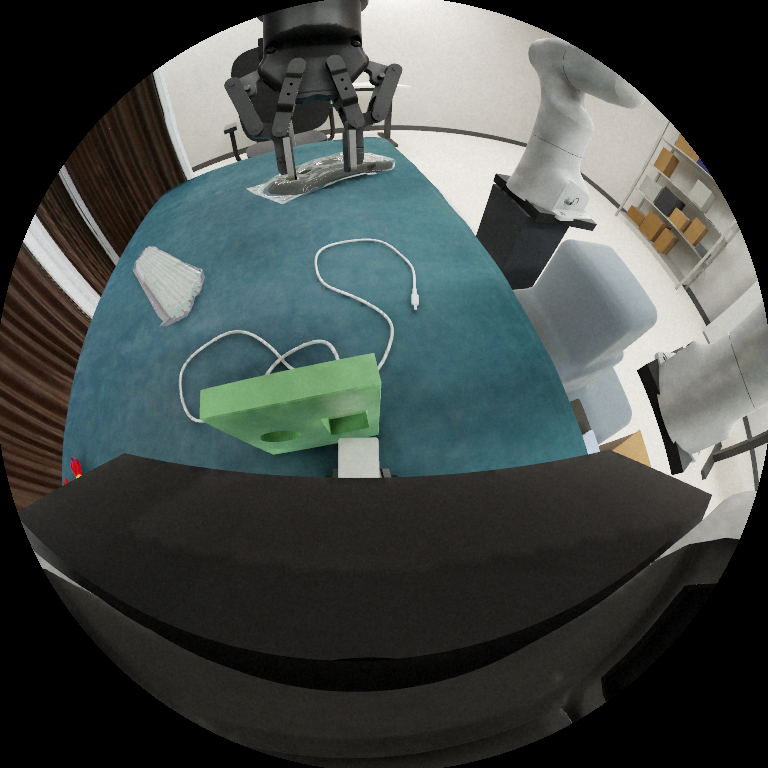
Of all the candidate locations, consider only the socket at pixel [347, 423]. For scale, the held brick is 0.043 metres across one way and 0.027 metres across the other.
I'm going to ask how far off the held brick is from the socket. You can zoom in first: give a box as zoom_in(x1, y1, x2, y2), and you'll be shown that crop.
zoom_in(290, 370, 420, 500)
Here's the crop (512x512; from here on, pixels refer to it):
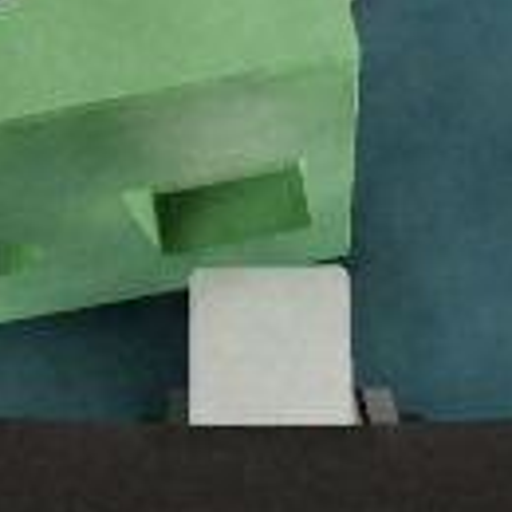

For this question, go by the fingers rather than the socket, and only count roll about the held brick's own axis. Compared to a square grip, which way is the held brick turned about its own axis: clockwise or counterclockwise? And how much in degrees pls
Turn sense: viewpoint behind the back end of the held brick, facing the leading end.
Counterclockwise, 5 degrees

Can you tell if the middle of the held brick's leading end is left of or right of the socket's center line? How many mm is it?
Right, 6.1 mm

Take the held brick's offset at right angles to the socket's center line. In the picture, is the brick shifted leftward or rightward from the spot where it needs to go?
It's shifted rightward.

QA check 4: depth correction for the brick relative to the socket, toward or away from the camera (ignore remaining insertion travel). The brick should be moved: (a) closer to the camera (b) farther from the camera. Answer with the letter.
a

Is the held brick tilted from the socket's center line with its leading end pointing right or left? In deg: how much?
Right, 11 degrees

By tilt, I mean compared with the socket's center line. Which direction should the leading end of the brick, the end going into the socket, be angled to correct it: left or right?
left

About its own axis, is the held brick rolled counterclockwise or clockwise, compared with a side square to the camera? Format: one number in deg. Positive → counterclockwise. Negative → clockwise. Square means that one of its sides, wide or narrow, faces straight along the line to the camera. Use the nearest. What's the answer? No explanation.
+4

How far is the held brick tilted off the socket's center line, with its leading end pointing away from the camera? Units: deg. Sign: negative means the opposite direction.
+1
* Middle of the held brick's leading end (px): (276, 290)
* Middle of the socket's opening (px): (226, 212)
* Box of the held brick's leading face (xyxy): [189, 262, 349, 312]
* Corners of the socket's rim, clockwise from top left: (117, 193), (306, 155), (312, 227), (163, 257)
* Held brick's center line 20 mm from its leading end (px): (278, 396)
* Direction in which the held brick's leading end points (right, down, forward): [-0.03, -0.91, 0.42]
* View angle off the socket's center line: 75 degrees
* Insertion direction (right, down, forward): [-0.22, -0.90, 0.38]
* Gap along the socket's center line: 10.2 mm
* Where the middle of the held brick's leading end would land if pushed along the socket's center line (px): (266, 239)
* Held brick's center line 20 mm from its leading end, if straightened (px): (299, 394)
